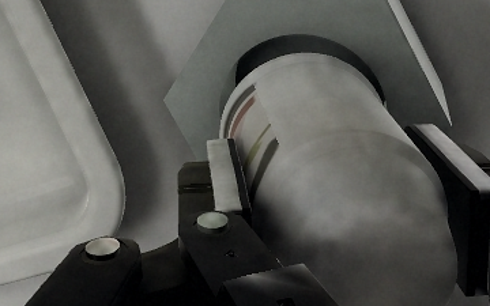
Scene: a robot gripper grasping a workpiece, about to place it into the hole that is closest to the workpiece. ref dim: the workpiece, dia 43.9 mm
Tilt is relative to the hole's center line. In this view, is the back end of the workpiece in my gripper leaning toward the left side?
No

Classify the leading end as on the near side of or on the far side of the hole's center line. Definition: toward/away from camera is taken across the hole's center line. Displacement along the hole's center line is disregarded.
Far side

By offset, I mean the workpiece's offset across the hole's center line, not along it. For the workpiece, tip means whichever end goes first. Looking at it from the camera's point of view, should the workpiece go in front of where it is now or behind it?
front

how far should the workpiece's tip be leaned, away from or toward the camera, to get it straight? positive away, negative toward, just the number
-6°

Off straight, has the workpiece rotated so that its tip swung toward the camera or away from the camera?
Away from the camera

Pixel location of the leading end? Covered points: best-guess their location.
[301, 131]

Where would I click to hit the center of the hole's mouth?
[301, 114]

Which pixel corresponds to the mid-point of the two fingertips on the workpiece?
[317, 171]

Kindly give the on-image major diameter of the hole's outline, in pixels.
169 px

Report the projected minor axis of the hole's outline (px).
153 px

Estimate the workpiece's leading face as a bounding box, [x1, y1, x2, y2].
[219, 51, 383, 207]

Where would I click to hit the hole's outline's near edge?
[321, 37]

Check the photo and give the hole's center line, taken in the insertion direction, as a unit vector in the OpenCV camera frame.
[0.24, -0.28, 0.93]

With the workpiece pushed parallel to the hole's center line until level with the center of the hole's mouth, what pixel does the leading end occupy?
[304, 120]

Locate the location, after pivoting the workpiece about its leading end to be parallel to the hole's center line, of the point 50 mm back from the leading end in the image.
[276, 232]

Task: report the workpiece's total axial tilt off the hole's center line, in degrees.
17°
